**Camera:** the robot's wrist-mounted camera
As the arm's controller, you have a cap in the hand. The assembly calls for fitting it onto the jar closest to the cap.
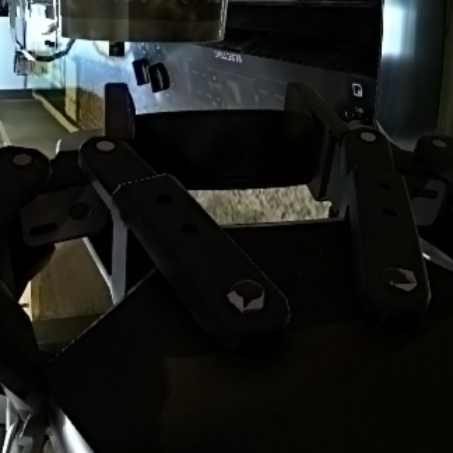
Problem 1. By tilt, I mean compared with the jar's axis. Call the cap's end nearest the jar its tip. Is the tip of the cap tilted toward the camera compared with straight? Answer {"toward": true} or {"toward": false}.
{"toward": false}
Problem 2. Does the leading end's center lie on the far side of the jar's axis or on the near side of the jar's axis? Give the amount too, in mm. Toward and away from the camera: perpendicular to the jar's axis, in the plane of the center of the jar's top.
Unclear from this view: somewhere between 11.0 mm to the near side and 7.0 mm to the far side. A closer look or another angle would help.
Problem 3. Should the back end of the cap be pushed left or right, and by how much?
Left, 3°
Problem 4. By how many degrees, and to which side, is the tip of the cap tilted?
3° to the left
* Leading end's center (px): (217, 117)
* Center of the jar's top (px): (139, 36)
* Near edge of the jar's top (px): (131, 42)
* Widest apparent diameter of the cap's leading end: 188 px
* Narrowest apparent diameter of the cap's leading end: 13 px
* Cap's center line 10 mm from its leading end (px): (218, 151)
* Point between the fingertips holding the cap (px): (206, 109)
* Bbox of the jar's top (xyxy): [55, 31, 223, 43]
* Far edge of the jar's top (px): (145, 31)
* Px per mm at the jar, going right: 3.5
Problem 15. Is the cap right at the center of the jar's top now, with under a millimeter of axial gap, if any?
No
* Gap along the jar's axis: 22.5 mm
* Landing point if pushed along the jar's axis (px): (221, 39)
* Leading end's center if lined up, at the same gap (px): (137, 112)
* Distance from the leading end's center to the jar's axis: 23.6 mm
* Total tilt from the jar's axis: 16°
